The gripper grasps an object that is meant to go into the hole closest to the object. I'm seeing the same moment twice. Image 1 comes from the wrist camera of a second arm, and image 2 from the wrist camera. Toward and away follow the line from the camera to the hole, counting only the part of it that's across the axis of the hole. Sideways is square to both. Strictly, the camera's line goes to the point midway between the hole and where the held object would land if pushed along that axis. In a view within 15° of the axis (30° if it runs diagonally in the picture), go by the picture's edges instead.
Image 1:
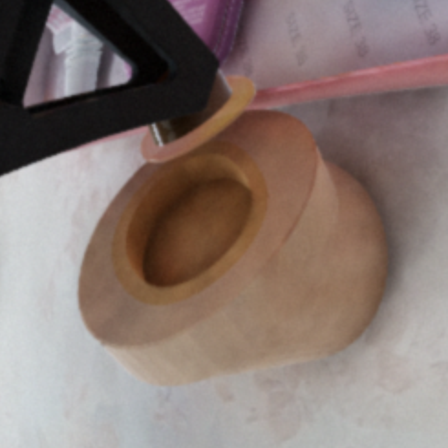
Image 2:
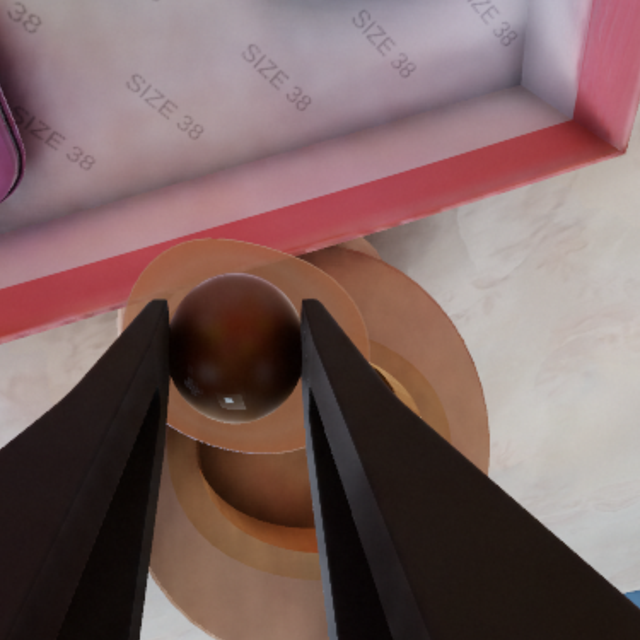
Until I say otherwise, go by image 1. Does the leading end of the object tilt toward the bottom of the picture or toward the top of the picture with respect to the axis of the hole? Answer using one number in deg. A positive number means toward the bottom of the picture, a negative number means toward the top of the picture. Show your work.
Leading end at [199, 116]
10 mm back along its center line: [186, 88]
If it were straight, that would be at [186, 91]
The difference has a component of 1.6 px toward the top of the picture
At about 3.53 px/mm, that's 1.6 / 3.53 = 0.5 mm
Its tail end leans asin(0.5 / 10) = 3° that way, so its leading end points toward the bottom of the picture
Final answer: +3

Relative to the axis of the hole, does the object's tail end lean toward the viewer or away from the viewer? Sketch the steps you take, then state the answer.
If it were straight, the object would be seen about 61° from end-on
It's seen about 73° from end-on
Its tail end leans 73 - 61 = 12° away from the viewer, so its leading end points toward the viewer
Final answer: away

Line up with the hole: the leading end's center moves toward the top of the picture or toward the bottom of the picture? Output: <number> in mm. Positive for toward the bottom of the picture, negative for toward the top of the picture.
+16.8

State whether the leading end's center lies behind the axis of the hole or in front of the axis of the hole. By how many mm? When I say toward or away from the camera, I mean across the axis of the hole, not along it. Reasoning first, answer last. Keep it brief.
Image 1: leading end at [199, 116], hole at [188, 215]
Image 2: leading end at [244, 337], hole at [315, 440]
Let g be the gap along the axis, d the offset away from image 1's camera, and s the offset downward in image 1
s ≈ -16.8 mm
In image 1 it looks 21.8 mm out along the axis: 0.83 g + 0.56 d + 0.02 s = 21.8
In image 2 it looks -22.1 mm out along the axis: 0.42 g - 0.8 d + 0.44 s = -22.1
Solving: g = 10.5 mm, d = 23.9 mm
Final answer: 23.9 mm behind
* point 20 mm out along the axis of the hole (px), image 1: [157, 165]
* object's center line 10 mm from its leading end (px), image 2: [244, 340]
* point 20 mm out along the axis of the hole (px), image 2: [349, 478]
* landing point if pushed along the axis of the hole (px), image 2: [235, 328]
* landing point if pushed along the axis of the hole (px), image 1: [212, 141]

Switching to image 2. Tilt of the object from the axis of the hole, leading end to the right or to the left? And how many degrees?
11° right

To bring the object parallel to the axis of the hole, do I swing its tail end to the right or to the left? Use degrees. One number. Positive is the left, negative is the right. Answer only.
-11

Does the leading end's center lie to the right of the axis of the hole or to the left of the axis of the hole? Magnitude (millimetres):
17.5 mm left

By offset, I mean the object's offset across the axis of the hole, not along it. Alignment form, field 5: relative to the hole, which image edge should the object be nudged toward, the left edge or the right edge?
Right edge
